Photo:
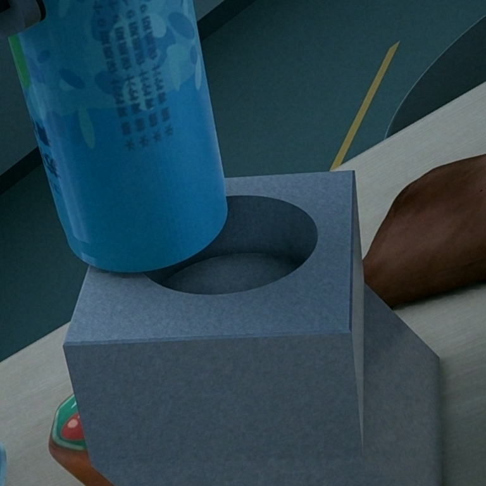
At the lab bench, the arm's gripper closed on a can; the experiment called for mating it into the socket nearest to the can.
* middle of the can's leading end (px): (147, 219)
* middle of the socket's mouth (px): (226, 242)
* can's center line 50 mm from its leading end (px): (115, 83)
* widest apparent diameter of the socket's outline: 183 px
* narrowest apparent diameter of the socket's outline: 96 px
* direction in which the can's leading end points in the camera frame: [0.13, 0.77, 0.63]
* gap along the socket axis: 5.0 mm
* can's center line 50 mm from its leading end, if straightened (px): (120, 73)
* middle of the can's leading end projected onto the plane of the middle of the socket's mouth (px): (149, 232)
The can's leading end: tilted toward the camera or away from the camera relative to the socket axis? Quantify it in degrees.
away, 7 deg
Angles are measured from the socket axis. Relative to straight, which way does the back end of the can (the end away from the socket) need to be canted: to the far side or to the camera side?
Far side
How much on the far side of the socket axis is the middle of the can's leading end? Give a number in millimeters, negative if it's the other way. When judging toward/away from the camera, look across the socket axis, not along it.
+12.9
